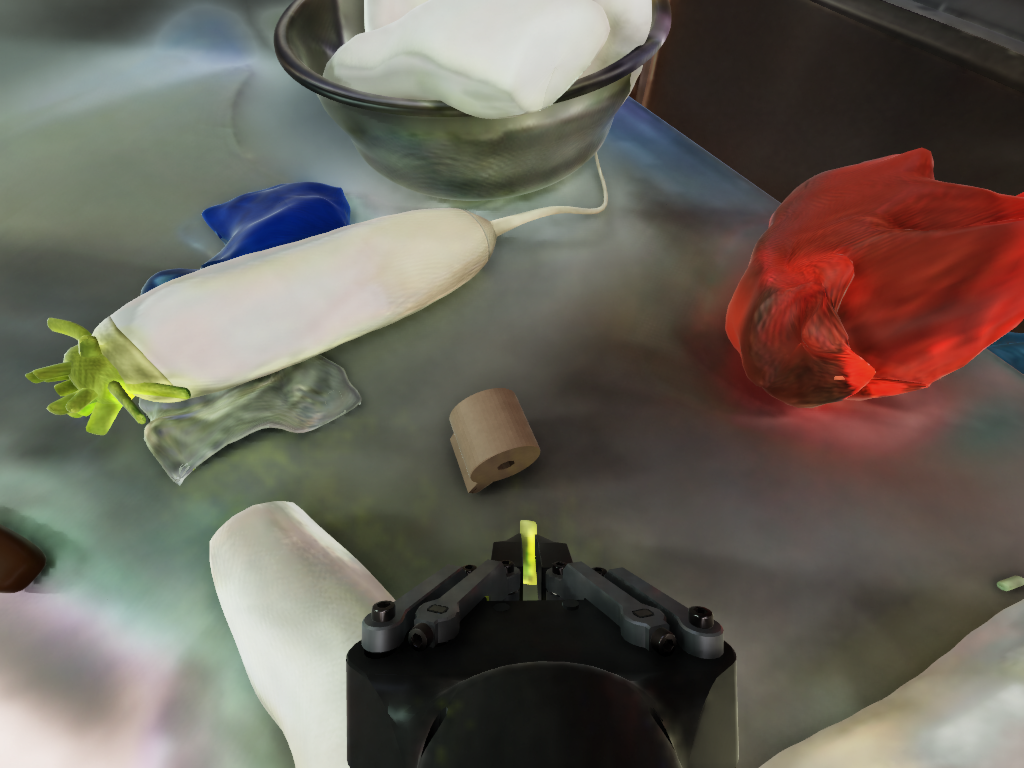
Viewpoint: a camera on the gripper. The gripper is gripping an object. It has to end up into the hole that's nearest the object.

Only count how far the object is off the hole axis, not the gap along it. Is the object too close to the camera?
Yes.
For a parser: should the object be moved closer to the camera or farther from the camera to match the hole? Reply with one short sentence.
It should be moved farther from the camera.
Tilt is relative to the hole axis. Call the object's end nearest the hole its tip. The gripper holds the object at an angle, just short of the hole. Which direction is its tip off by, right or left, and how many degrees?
Right, 22 degrees
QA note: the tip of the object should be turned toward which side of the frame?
Left
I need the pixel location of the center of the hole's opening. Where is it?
[505, 465]
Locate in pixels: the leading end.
[527, 520]
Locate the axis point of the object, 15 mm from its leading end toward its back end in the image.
[528, 551]
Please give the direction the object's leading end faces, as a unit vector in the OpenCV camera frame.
[0.01, -0.87, 0.49]
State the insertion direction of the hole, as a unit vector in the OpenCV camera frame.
[-0.36, -0.80, 0.48]
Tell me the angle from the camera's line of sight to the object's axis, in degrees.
78
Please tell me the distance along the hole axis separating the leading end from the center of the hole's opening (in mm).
32
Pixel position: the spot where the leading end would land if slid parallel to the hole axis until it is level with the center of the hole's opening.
[505, 463]
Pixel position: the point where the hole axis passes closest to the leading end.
[528, 521]
